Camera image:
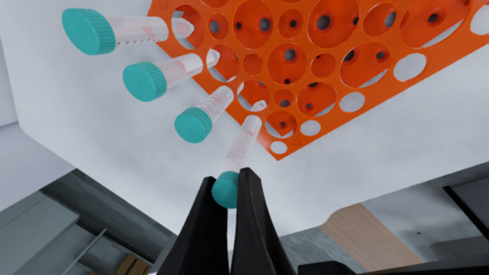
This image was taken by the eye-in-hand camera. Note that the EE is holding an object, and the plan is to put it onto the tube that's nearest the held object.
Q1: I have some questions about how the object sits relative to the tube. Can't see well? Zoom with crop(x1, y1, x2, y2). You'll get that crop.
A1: crop(190, 120, 290, 220)
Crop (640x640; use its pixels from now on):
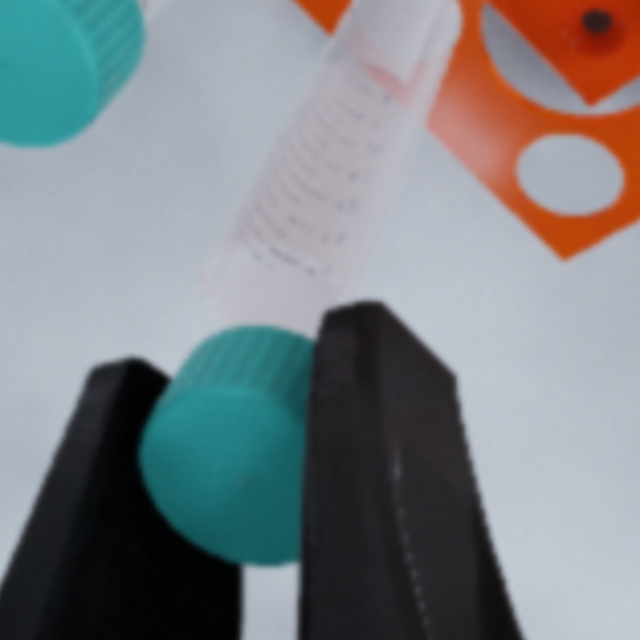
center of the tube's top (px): (272, 299)
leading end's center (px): (275, 413)
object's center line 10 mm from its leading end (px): (241, 478)
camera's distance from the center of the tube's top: 11.6 cm
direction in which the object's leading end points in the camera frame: [0.25, -0.37, 0.90]
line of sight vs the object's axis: 42°
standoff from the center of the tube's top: 7.6 mm
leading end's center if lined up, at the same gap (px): (247, 352)
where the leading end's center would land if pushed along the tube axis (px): (297, 359)
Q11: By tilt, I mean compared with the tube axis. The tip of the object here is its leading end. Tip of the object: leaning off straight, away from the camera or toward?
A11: Away
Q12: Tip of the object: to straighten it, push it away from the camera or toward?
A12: Toward
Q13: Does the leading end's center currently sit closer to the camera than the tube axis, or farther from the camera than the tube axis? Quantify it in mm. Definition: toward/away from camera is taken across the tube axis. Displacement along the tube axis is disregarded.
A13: 7.0 mm farther
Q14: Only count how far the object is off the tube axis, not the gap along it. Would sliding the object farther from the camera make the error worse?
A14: Yes
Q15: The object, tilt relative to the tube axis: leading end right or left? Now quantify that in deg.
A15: 3° right
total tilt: 11°
